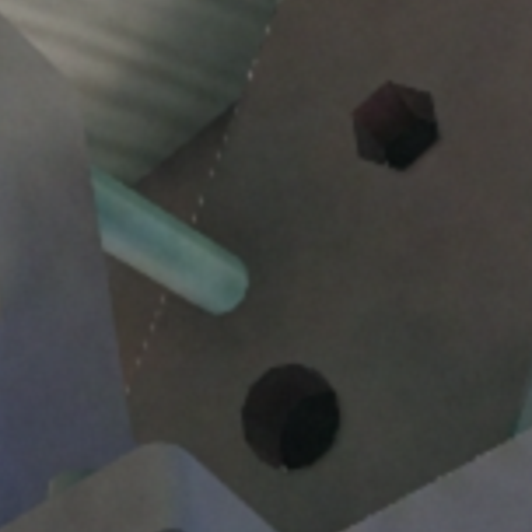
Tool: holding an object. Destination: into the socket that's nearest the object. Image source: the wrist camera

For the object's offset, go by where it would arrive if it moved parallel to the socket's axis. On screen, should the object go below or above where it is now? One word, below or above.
below

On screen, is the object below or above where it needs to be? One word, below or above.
above
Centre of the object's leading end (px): (225, 286)

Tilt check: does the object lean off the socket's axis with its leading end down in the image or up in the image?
Down

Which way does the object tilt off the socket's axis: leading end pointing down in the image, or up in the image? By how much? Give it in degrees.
Down, 4.5 deg
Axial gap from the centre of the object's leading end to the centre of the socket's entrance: 12.2 mm
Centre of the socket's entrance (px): (290, 416)
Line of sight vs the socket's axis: 23.4 deg

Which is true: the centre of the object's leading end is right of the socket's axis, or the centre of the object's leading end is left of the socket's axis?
Left
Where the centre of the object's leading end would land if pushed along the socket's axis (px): (265, 318)
